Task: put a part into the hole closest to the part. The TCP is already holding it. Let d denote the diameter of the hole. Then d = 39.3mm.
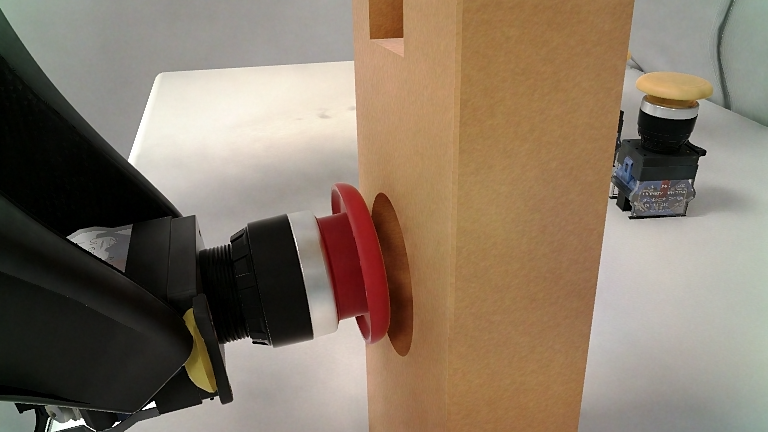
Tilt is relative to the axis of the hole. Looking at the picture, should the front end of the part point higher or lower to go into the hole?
lower

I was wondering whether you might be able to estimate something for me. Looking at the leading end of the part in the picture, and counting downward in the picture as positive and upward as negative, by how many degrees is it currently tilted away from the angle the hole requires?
-5°

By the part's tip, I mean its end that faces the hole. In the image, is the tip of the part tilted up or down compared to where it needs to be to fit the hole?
up

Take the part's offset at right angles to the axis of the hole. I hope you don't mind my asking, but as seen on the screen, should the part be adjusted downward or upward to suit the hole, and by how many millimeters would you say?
Downward, 4 mm

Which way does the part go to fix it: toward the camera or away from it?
Away from the camera, 3 mm.

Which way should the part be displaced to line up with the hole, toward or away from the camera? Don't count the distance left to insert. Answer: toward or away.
away

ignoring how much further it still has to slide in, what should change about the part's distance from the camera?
make it farther

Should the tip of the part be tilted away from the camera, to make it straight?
Yes
